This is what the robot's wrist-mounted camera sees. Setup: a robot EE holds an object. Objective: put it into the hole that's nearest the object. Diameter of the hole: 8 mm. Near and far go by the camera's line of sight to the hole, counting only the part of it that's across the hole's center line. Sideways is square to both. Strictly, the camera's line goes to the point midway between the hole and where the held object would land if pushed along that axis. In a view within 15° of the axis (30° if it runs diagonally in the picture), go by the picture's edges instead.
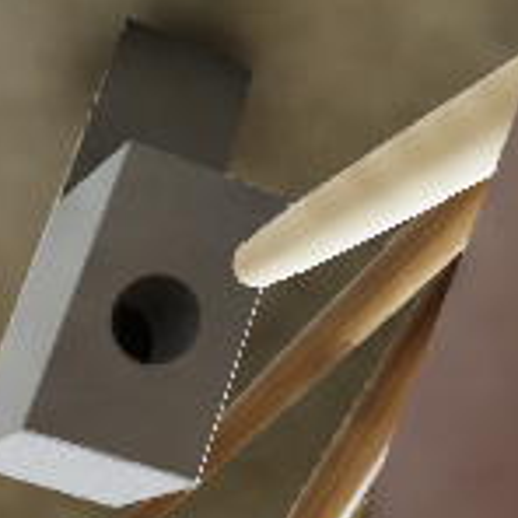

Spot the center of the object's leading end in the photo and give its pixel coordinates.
(253, 265)
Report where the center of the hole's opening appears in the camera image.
(156, 319)
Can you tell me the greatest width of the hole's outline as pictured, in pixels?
92 px
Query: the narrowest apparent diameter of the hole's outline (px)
88 px
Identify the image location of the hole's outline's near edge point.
(115, 341)
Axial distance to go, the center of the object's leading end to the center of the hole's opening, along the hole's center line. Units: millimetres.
20.7 mm
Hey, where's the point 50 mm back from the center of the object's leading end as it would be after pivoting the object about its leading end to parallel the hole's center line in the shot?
(483, 139)
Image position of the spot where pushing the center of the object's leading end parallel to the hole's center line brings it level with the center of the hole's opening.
(187, 301)
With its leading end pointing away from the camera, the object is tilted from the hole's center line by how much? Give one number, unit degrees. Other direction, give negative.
1
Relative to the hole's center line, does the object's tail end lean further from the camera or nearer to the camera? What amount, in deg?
nearer, 1 deg
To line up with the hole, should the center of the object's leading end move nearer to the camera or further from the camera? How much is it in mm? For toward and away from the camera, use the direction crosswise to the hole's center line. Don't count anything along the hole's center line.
nearer, 3.2 mm
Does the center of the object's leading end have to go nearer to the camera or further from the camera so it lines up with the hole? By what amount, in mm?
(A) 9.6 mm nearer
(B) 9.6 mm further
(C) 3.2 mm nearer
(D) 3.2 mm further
C
